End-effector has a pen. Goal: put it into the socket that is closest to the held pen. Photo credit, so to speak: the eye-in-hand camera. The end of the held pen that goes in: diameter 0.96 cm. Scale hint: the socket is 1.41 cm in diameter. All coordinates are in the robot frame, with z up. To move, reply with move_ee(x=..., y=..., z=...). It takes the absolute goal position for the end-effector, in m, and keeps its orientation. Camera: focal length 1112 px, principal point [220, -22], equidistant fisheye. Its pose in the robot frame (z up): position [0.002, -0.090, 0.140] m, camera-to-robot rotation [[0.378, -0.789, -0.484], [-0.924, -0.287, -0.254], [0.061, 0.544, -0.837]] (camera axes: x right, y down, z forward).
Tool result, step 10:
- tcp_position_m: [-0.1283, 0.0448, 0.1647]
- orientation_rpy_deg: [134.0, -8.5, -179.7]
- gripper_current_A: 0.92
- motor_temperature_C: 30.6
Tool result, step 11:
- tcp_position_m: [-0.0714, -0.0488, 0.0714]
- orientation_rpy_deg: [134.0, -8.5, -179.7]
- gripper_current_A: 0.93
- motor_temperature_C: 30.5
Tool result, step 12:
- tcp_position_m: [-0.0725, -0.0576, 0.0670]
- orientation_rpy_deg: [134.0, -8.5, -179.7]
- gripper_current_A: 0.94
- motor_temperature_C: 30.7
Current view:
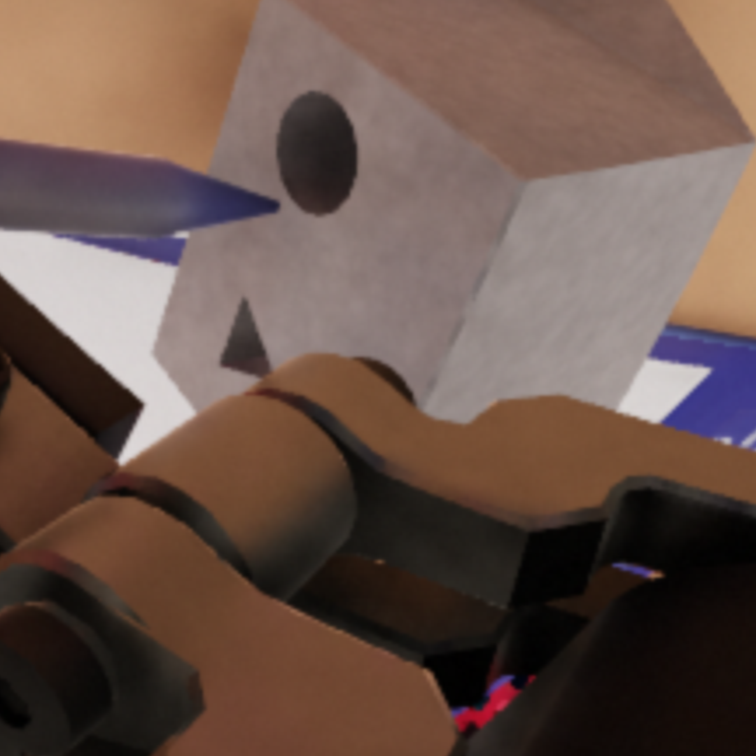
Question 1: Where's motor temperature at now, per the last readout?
30.7 C
